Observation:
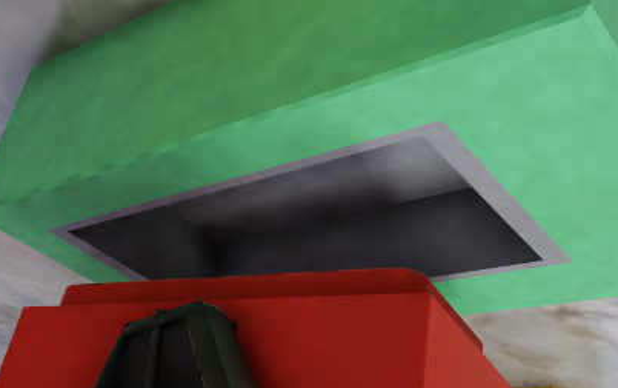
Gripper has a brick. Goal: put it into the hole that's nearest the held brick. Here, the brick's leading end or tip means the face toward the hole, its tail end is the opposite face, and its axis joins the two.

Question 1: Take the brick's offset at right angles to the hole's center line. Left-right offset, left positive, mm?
1.6 mm
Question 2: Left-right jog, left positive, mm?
-1.6 mm
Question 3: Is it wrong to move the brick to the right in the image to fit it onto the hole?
No
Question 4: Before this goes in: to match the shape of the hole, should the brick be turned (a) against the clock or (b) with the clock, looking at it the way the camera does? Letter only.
a
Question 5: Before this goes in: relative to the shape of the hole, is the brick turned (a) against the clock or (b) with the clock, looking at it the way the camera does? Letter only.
b
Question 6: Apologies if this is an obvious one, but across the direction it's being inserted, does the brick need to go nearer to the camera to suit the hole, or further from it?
nearer
